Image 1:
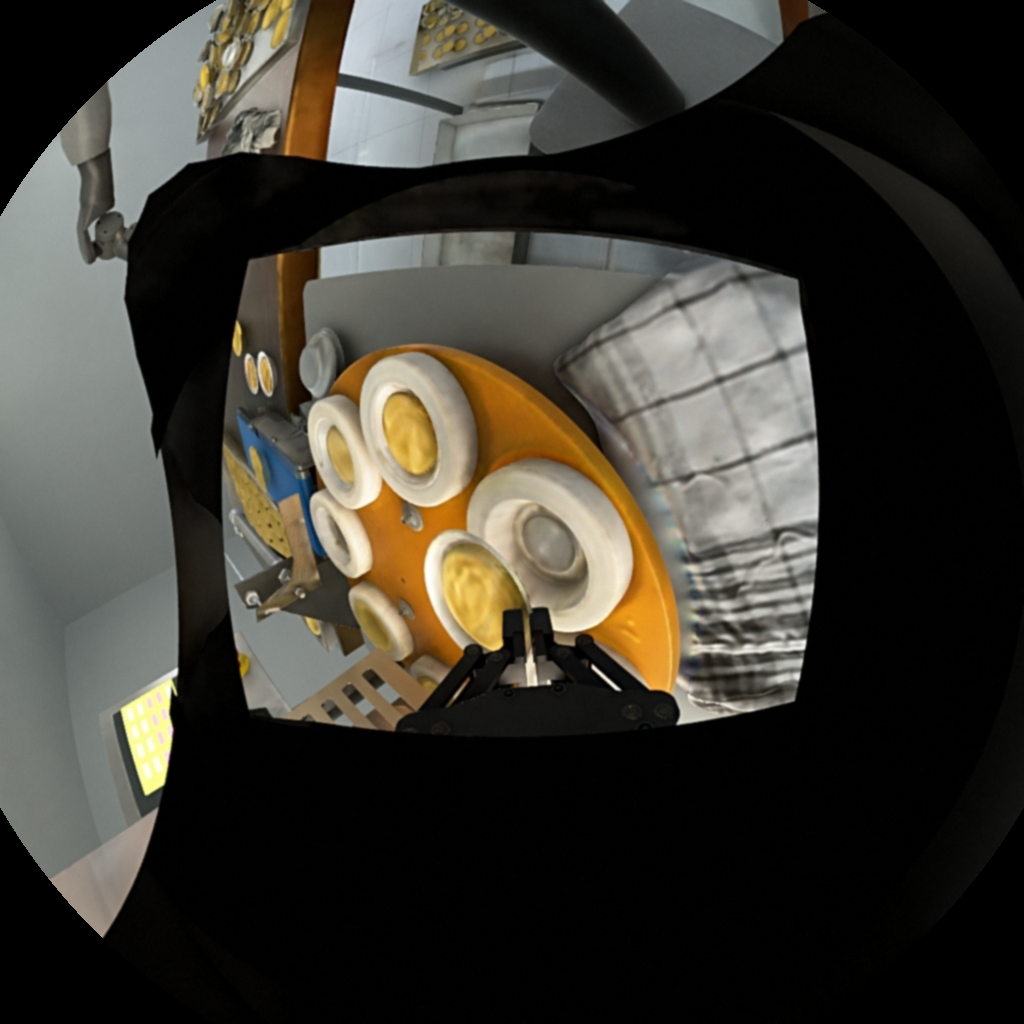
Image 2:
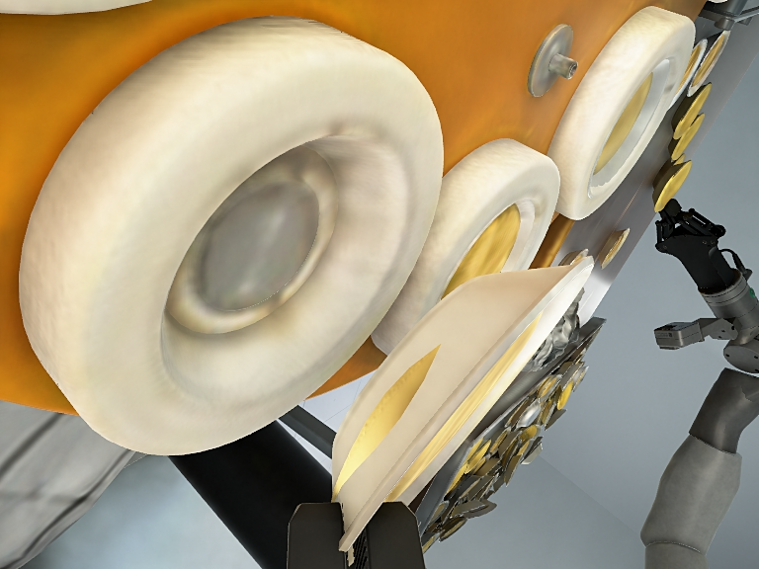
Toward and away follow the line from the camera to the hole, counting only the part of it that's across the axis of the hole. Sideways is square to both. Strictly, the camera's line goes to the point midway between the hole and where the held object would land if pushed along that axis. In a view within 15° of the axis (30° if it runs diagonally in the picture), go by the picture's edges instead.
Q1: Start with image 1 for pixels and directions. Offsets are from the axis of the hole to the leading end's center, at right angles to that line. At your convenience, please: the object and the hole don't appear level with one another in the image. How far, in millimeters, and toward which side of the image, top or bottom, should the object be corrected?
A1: Toward the top, 0.9 mm
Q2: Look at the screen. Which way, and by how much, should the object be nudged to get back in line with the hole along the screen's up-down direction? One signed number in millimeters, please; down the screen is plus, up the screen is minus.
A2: -0.9 mm
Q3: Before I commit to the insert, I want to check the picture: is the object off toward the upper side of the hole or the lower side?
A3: It's off toward the lower side in the picture.
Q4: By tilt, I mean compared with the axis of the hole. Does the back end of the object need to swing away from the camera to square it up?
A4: Yes
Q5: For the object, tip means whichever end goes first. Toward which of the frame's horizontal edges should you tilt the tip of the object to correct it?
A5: Toward the top edge
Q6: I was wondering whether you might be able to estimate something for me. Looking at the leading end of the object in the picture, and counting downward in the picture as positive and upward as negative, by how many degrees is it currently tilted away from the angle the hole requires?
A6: +5°
